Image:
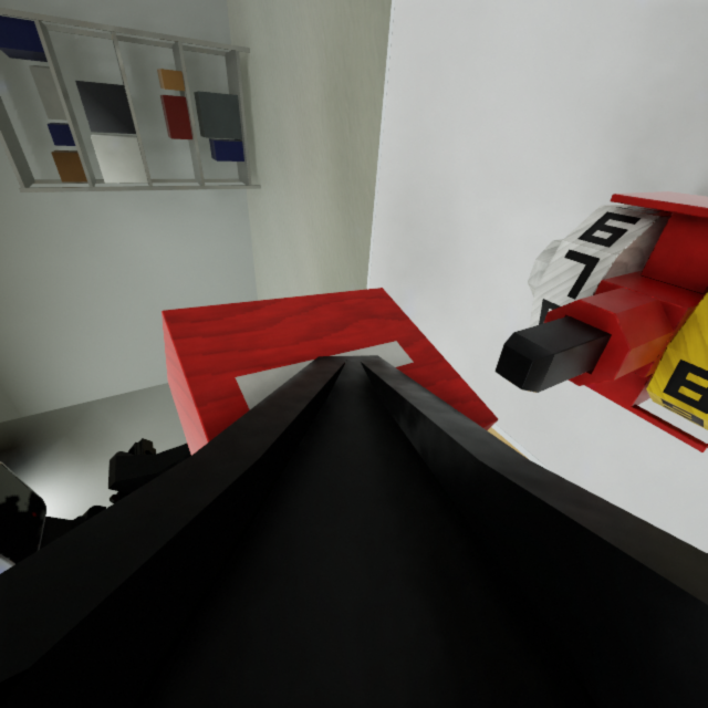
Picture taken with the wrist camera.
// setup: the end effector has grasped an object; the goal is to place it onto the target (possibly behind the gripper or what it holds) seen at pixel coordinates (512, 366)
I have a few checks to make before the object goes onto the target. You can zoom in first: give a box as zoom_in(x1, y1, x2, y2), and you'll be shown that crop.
zoom_in(290, 200, 580, 490)
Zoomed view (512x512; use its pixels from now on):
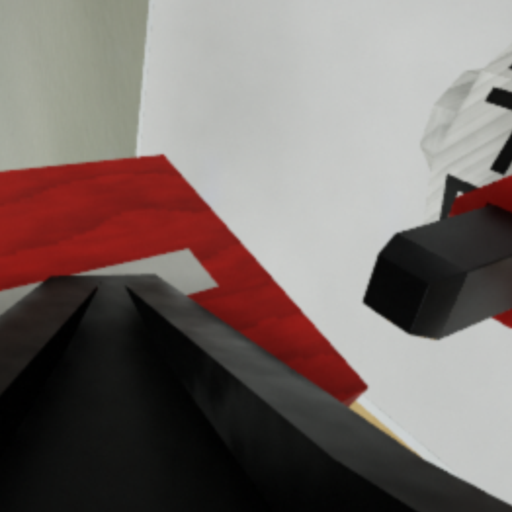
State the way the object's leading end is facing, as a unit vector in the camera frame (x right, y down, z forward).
[0.81, -0.19, 0.56]
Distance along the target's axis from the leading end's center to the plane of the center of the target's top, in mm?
25.7 mm
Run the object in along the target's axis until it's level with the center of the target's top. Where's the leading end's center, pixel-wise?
(356, 261)
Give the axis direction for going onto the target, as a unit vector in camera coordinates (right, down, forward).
[0.87, -0.23, 0.43]
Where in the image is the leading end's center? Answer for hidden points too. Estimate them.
(220, 304)
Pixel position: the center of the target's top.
(393, 293)
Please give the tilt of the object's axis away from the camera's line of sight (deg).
47 degrees
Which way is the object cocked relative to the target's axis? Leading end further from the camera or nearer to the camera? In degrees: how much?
Further, 8 degrees
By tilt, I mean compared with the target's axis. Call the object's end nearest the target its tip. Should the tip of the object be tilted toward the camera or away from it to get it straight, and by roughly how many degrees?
Toward the camera, 8°
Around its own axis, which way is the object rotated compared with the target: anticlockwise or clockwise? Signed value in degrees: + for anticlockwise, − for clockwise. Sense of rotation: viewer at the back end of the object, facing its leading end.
-13
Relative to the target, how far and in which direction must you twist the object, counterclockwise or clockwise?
Twist it 13° counterclockwise.
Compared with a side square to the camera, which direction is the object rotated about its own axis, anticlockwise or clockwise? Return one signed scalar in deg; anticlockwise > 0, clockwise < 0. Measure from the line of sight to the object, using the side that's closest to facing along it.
29
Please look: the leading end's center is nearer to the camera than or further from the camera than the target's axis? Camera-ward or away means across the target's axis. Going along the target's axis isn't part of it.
Further
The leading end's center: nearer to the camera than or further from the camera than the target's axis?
Further
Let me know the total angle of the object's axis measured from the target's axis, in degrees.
8 degrees
